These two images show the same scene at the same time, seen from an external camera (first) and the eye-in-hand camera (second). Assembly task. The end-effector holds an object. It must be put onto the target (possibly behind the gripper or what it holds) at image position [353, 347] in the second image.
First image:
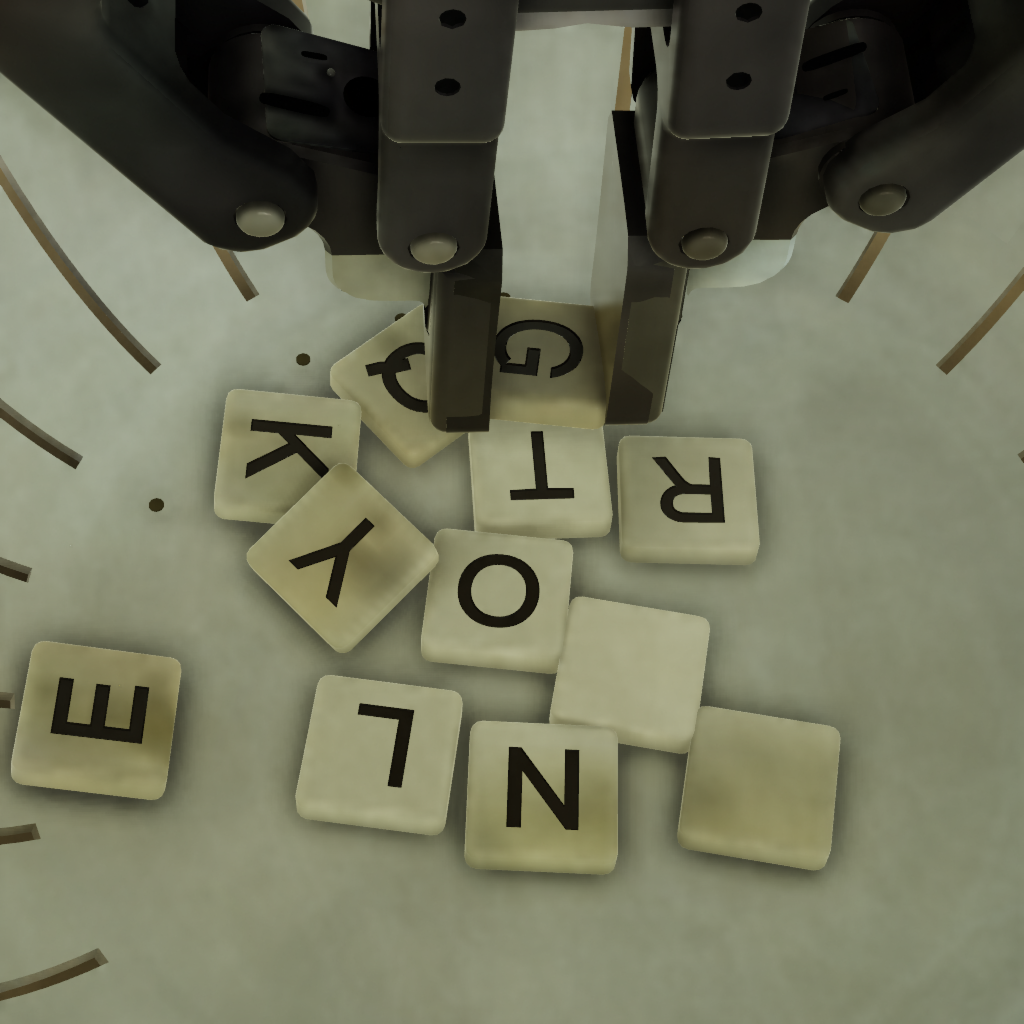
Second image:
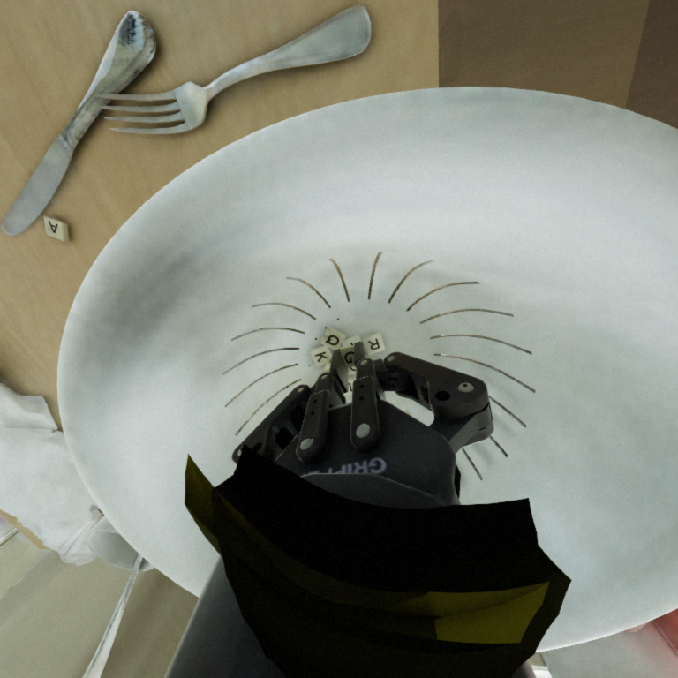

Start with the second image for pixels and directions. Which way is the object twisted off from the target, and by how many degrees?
Clockwise, 10°

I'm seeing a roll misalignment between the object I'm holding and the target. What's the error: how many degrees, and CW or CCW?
10° CW

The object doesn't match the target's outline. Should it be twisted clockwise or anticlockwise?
anticlockwise

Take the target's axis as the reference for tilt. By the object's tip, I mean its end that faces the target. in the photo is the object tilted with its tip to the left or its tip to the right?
right

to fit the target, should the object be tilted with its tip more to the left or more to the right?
left

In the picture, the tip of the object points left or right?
right

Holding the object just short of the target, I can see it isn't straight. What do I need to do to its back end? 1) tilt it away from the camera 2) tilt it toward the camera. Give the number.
1

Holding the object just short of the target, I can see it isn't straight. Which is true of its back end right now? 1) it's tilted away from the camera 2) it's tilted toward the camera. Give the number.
2

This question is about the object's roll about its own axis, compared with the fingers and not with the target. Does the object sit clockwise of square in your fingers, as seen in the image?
Yes

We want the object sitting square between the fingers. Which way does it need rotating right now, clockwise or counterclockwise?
It needs rotating counterclockwise, by 10°.

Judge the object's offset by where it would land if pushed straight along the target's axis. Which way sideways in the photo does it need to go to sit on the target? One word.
right

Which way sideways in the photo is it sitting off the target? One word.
left

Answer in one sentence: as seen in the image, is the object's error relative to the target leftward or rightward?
Its error is leftward.
